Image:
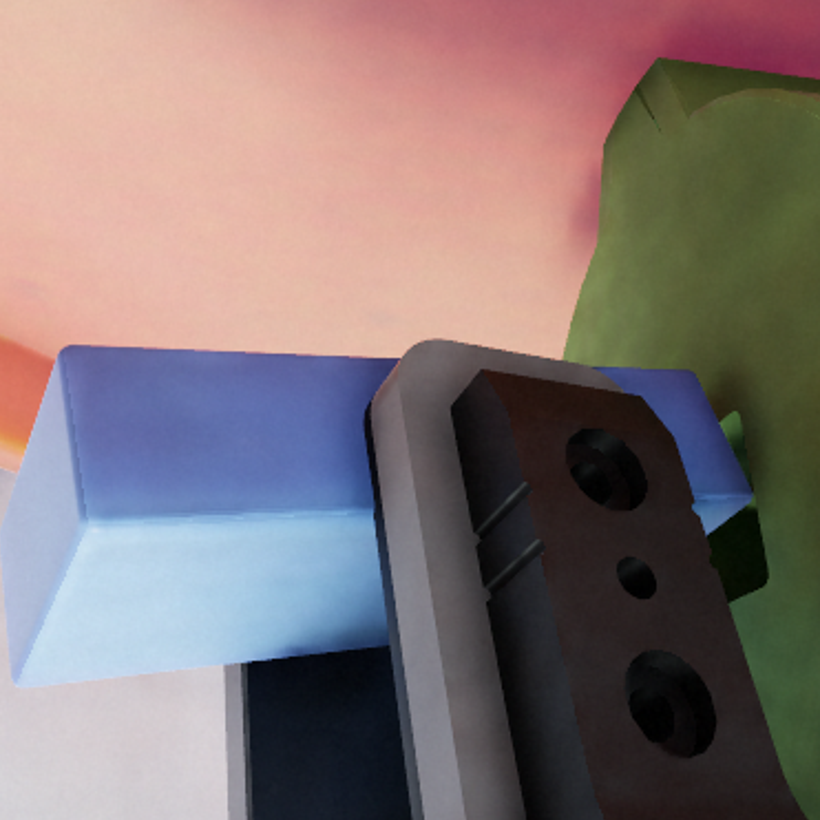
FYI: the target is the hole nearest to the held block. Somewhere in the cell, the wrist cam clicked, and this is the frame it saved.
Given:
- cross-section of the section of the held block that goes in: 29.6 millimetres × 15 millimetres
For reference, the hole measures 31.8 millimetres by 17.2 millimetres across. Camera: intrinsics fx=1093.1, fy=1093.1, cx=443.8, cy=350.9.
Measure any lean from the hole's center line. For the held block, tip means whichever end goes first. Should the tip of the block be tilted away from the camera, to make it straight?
No
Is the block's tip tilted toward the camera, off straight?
No.
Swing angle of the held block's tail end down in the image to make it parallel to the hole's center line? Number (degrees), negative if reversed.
-3.8
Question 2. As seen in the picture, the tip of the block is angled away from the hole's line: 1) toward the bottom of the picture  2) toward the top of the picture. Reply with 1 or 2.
2
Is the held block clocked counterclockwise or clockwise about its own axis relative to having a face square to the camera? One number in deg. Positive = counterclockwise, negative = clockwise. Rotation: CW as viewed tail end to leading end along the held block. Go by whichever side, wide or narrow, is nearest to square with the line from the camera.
26.4
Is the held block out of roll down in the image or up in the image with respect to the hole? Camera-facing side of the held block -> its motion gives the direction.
Up
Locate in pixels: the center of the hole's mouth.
(682, 537)
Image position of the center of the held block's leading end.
(643, 502)
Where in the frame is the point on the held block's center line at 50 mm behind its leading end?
(173, 523)
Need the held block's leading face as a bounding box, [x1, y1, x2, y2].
[549, 364, 763, 625]
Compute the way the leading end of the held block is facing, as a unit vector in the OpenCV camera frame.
[0.86, 0.04, 0.52]
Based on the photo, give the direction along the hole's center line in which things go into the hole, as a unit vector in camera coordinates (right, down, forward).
[0.97, 0.06, 0.23]
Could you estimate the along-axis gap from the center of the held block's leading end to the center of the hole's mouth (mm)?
4.6 mm
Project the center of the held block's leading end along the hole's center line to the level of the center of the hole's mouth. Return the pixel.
(683, 503)
